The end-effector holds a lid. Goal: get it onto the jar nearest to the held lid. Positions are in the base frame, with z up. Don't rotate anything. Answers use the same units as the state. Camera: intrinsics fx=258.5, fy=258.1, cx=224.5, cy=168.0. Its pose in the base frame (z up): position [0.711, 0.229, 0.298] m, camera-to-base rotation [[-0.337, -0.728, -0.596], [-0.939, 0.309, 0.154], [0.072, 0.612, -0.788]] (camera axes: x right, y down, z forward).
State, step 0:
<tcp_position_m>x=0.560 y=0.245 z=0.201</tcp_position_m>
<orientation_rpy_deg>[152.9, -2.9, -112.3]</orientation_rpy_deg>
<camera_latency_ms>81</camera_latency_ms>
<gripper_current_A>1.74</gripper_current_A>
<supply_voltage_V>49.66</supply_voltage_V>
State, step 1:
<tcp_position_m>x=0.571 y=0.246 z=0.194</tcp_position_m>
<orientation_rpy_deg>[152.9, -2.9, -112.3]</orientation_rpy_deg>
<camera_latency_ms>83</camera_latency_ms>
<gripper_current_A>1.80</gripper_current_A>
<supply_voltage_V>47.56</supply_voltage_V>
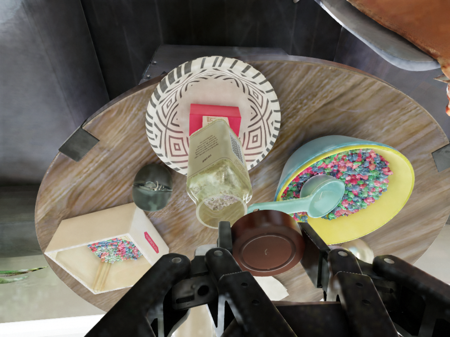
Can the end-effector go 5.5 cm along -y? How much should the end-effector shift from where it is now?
x=0.000 y=-0.055 z=0.000
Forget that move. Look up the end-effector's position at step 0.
x=0.560 y=0.245 z=0.201
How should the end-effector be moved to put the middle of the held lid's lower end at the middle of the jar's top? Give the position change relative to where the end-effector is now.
x=-0.004 y=0.027 z=-0.034
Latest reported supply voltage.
47.56 V
